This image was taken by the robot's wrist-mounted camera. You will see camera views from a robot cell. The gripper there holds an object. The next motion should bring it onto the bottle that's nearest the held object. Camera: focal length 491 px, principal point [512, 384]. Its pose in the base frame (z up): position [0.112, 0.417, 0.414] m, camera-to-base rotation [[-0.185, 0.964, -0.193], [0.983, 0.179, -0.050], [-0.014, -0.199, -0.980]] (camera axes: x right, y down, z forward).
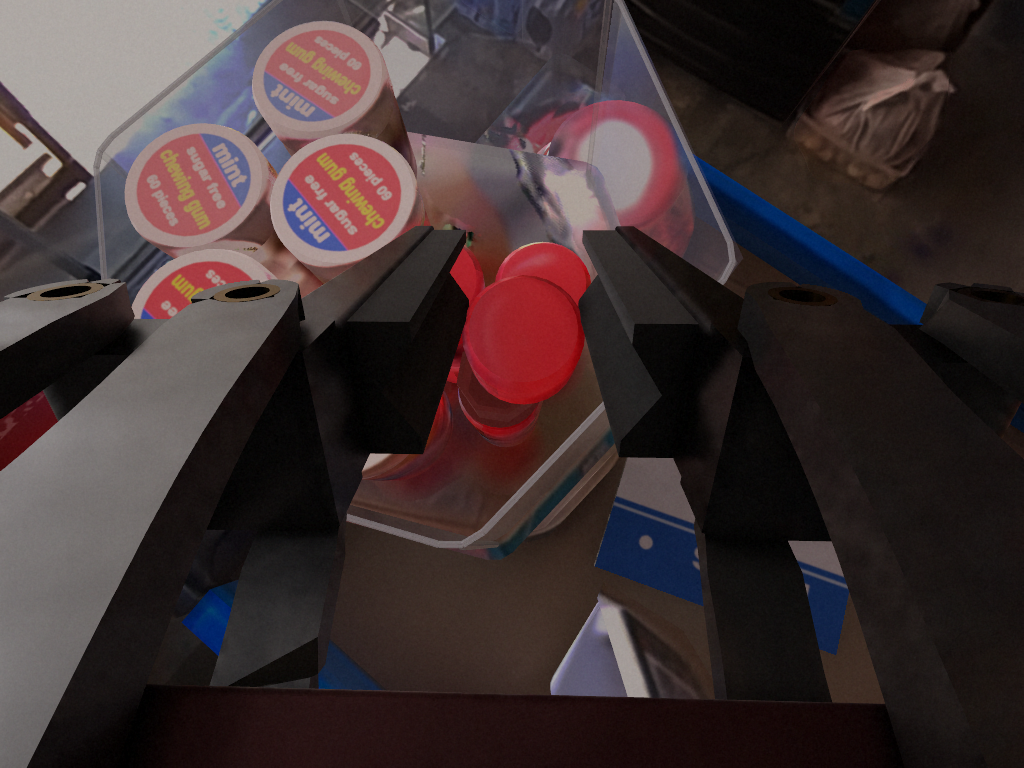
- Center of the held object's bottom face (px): [523, 351]
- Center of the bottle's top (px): [497, 373]
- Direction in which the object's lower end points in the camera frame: [0.02, 0.20, 0.98]
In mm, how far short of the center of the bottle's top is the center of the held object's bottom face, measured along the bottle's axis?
Hard to tell from nearly end-on: about 0 to 14 mm. A look from the side would settle it.
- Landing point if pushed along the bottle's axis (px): [522, 359]
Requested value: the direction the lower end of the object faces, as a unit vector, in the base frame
[0.00, 0.01, -1.00]
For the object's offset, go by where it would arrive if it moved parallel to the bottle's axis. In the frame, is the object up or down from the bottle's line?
It's up from the line in the frame.
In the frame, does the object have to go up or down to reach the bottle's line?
It has to go down in the frame.
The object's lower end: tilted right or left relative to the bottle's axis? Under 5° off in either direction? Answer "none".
none
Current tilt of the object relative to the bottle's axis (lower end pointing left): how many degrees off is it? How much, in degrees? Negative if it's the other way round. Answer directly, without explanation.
-0.3
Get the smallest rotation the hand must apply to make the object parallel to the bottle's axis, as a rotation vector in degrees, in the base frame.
[0, 0, 0]
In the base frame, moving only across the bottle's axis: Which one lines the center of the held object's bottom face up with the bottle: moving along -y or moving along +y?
-y
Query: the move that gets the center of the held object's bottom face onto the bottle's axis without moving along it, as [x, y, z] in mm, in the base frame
[5.5, -6.2, 0.0]
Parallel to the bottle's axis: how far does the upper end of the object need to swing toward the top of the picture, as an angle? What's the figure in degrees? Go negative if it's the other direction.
-0.1
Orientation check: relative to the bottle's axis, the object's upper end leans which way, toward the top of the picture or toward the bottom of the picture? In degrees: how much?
0.1° up
